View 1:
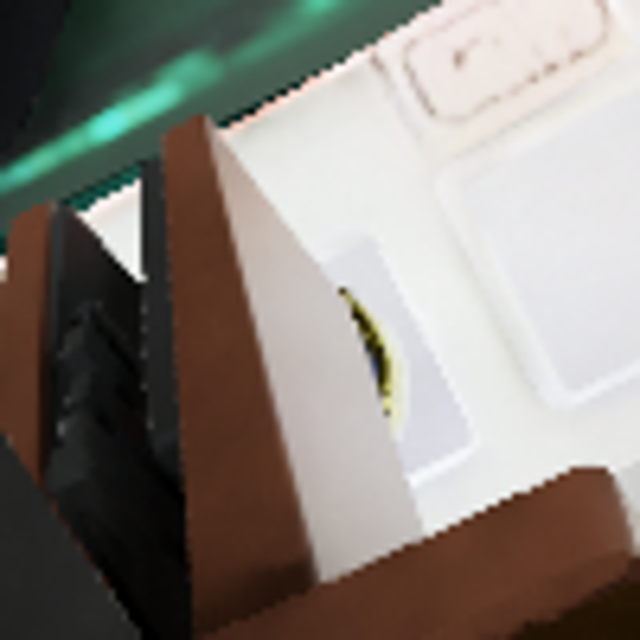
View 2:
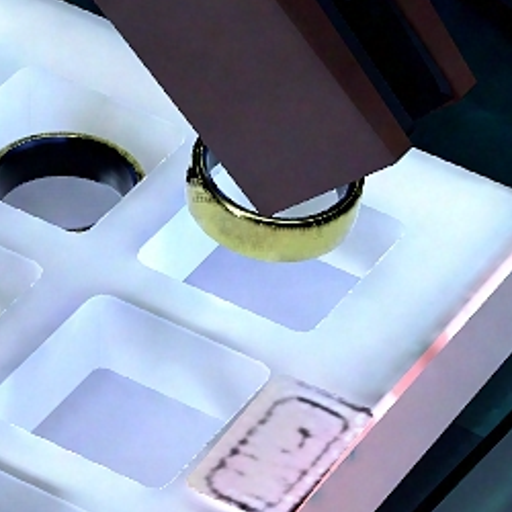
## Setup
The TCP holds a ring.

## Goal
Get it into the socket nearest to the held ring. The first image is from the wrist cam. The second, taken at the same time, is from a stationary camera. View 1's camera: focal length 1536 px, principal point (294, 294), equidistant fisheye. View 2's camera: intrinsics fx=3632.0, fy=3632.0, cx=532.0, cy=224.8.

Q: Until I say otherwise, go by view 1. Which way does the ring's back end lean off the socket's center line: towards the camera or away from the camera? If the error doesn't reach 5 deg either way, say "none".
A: none
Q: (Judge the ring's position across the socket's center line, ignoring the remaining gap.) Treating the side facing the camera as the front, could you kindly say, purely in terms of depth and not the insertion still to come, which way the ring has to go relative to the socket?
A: Toward the back
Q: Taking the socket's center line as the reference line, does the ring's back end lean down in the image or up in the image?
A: up
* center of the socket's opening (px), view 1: (309, 389)
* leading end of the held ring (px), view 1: (299, 393)
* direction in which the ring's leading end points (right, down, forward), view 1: [0.32, 0.12, 0.94]
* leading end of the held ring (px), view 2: (270, 203)
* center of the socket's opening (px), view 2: (273, 242)
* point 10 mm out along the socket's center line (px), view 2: (277, 185)
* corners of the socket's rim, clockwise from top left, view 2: (133, 258), (241, 154), (410, 225), (307, 335)
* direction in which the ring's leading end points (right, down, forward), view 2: [-0.20, 0.71, 0.68]
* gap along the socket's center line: 7.1 mm
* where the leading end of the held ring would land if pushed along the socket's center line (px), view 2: (268, 244)
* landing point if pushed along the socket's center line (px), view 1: (317, 389)
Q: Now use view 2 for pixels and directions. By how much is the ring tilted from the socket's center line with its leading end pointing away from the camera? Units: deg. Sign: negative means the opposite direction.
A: 4
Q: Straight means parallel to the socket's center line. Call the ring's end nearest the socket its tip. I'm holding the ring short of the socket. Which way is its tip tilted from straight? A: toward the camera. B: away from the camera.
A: B
